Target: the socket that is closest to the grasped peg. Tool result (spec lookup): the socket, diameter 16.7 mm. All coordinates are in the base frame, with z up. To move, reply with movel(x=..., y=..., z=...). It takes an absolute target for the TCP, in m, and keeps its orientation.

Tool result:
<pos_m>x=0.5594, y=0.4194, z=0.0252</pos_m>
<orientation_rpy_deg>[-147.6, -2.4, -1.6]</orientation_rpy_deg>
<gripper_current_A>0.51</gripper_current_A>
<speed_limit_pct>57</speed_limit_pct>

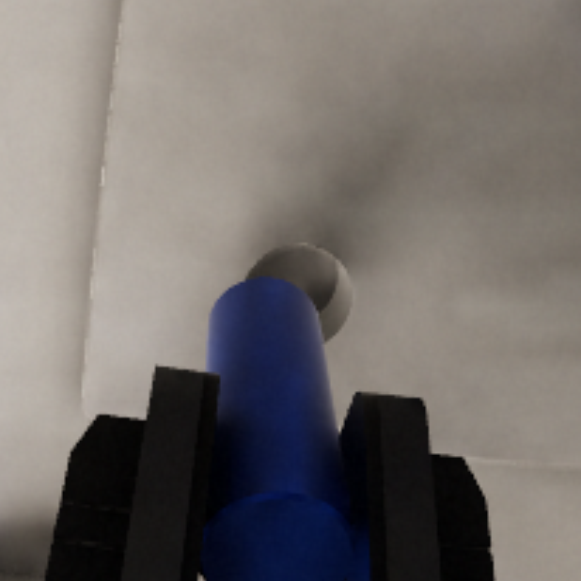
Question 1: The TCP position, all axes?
x=0.5594, y=0.4194, z=0.0252
